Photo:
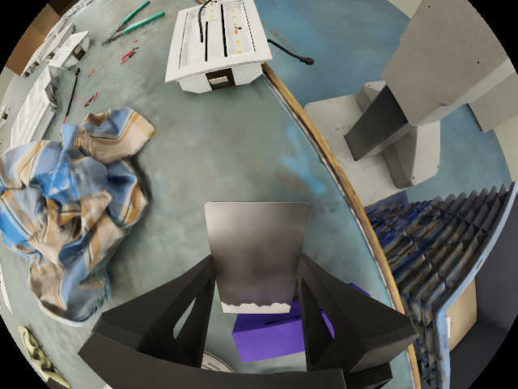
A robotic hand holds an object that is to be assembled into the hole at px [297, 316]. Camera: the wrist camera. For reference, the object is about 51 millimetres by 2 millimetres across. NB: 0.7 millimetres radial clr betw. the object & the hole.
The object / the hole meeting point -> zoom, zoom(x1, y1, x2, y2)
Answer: zoom(160, 129, 420, 389)
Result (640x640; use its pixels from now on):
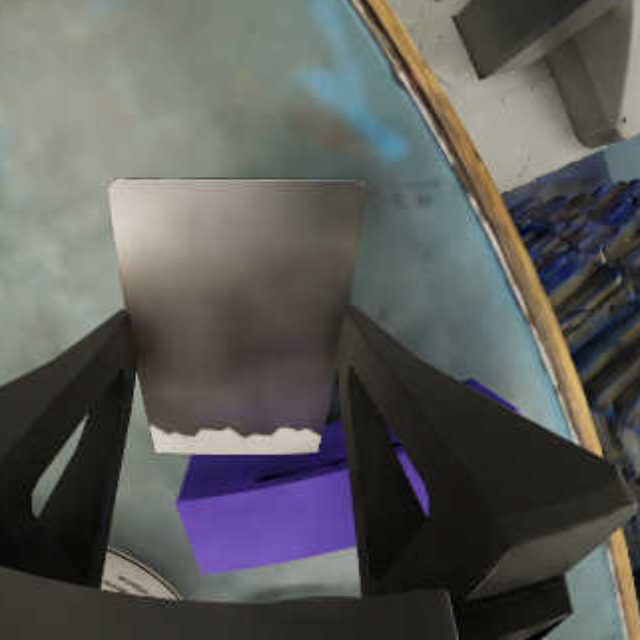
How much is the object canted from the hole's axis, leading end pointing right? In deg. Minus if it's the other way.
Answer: -11
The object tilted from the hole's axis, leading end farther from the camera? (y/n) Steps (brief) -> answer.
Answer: If it were straight, the object would be seen about 65° from end-on
It's seen about 32° from end-on
Its rear end leans 65 - 32 = 33° closer to the camera, so its leading end points farther from the camera
Answer: yes
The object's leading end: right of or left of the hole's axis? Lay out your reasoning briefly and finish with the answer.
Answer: Leading end at (236, 452), hole at (339, 461)
Gap along the axis ≈ 9.8 mm
Pushed straight in, it lands at (244, 478)
Its miss has a component of 96.4 px left
Scale that way ≈ 3.26 px/mm
Offset = 96.4 / 3.26 = 29.6 mm
Answer: left
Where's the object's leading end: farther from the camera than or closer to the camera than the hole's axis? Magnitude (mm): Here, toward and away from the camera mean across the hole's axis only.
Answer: farther, 4.5 mm
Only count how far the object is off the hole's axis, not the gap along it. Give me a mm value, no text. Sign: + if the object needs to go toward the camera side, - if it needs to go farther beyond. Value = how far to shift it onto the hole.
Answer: 4.5
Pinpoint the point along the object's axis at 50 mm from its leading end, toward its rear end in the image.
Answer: (236, 343)
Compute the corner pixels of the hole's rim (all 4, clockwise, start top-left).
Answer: (255, 477), (418, 434), (422, 438), (255, 483)
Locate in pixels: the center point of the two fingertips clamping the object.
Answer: (237, 328)
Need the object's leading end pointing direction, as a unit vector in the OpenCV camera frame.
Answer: [-0.01, 0.92, 0.40]
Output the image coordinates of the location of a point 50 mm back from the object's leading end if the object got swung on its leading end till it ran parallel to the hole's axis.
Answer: (195, 302)
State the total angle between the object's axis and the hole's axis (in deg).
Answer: 35 deg
